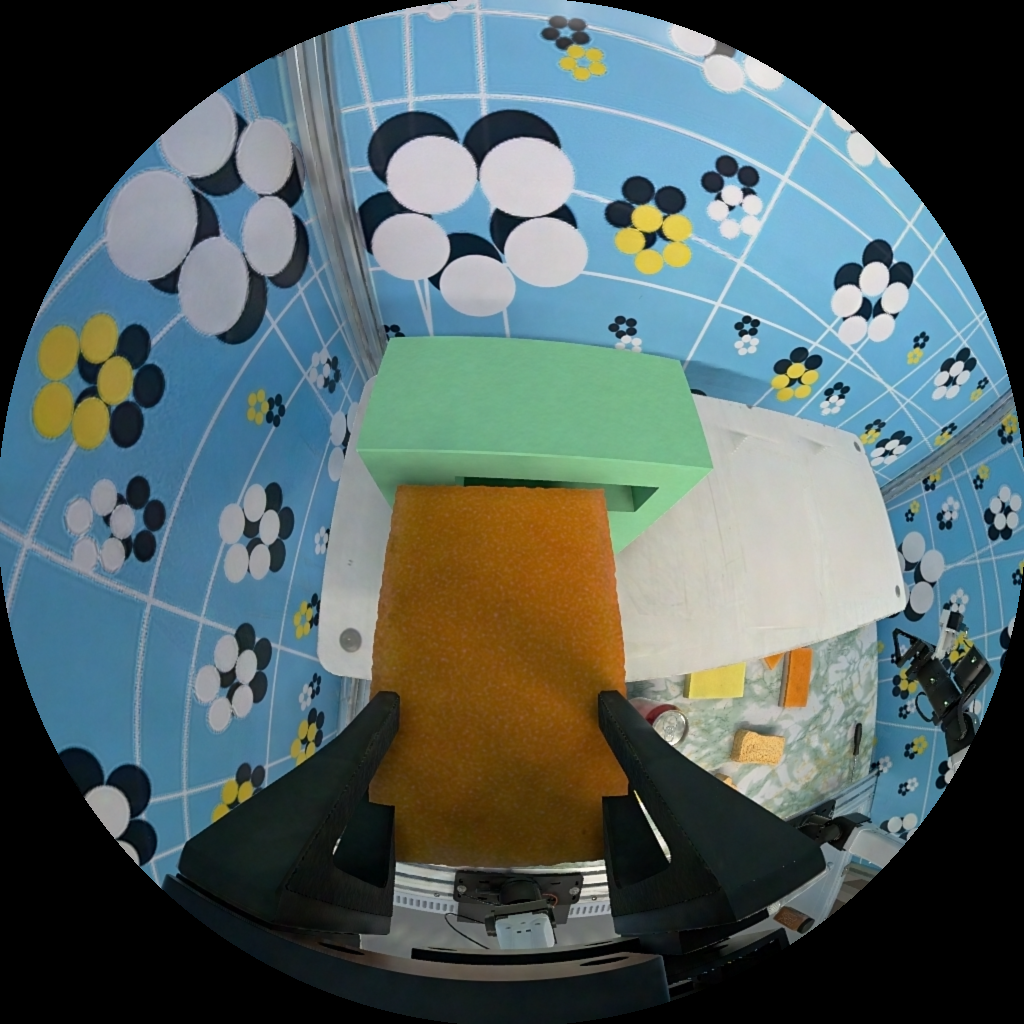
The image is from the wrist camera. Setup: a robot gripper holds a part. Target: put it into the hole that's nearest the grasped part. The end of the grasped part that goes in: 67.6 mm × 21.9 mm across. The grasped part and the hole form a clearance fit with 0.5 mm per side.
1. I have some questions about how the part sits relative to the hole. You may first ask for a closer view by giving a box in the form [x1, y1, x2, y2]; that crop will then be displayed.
[200, 300, 740, 840]
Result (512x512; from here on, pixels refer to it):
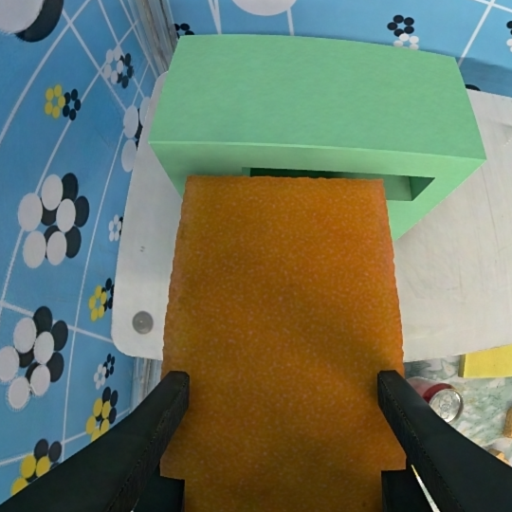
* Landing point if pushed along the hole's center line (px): (284, 184)
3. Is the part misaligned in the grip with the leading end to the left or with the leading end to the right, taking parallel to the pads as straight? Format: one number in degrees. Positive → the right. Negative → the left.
0
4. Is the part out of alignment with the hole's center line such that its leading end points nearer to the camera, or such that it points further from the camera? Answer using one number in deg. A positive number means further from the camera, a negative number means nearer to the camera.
5
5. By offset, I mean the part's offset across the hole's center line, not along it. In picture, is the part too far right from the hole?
No
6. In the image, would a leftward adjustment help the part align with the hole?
No
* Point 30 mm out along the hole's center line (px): (340, 267)
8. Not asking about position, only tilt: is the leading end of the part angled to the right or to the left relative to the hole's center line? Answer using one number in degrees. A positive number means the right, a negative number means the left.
-1
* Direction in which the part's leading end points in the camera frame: [0.00, -0.89, 0.46]
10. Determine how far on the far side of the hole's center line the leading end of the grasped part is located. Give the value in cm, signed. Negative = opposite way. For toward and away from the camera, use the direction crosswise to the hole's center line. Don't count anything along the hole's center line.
-0.1
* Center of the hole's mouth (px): (337, 186)
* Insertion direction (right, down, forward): [0.02, -0.92, 0.38]
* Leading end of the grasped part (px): (284, 191)
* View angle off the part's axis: 61 deg
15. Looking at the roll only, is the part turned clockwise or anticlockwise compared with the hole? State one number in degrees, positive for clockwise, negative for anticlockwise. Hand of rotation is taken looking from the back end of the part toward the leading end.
-1
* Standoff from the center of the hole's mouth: 0.3 cm
